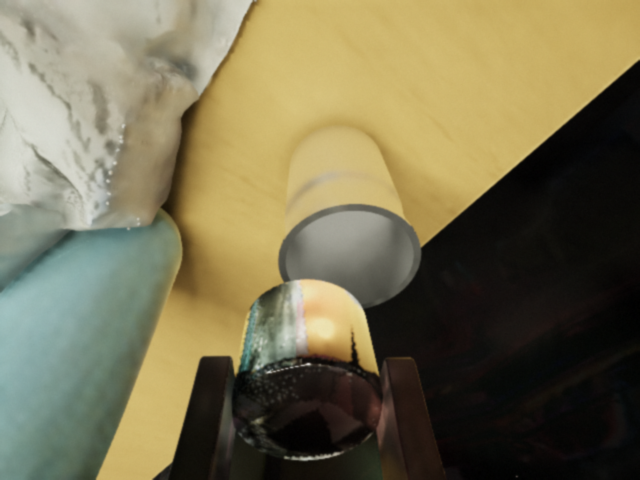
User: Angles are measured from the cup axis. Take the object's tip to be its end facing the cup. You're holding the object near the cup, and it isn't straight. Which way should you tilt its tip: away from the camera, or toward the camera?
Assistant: toward
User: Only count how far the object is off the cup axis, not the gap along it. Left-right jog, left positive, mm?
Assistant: -17.0 mm
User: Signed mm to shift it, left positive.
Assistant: -17.0 mm
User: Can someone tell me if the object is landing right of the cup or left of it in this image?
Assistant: It's landing left of it.
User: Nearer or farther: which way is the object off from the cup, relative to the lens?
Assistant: Nearer
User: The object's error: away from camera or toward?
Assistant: Toward the camera.
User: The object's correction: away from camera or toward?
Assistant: Away from the camera.
